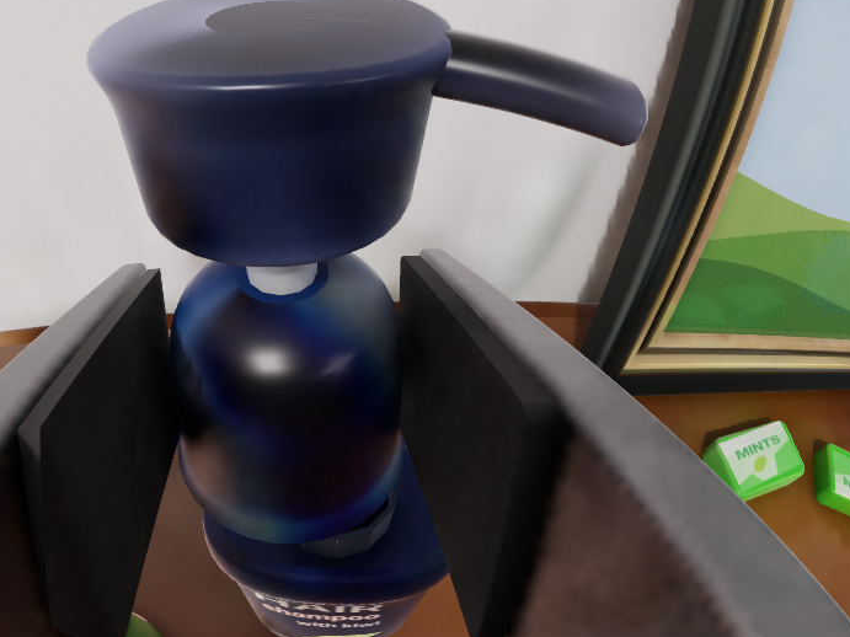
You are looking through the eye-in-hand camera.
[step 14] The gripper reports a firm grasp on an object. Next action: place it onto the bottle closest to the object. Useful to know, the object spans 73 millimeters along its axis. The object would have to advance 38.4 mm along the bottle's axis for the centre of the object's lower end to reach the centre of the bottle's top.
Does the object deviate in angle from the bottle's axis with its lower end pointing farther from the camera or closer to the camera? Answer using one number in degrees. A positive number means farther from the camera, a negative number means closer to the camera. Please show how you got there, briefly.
If it were straight, the object would be seen about 27° from end-on
It's seen about 32° from end-on
Its rear end leans 32 - 27 = 5° farther from the camera, so its lower end points closer to the camera
Answer: -5
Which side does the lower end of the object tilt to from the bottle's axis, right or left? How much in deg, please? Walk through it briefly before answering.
Lower end at (290, 436)
50 mm back along its center line: (278, 203)
If it were straight, that would be at (265, 230)
The difference has a component of 12.0 px right
At about 8.91 px/mm, that's 12.0 / 8.91 = 1.3 mm
Its rear end leans asin(1.3 / 50) = 1° that way, so its lower end points left
Answer: 1° left
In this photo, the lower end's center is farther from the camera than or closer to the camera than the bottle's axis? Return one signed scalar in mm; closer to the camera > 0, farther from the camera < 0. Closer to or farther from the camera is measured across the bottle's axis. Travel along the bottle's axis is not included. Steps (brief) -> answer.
Lower end at (290, 436), bottle at (336, 477)
Gap along the axis ≈ 38.4 mm
Pushed straight on, it lands at (299, 509)
Its miss has a component of 29.8 px closer to the camera
Scale that way ≈ 3.81 px/mm
Offset = 29.8 / 3.81 = 7.8 mm
Answer: 7.8
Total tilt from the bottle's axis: 6°
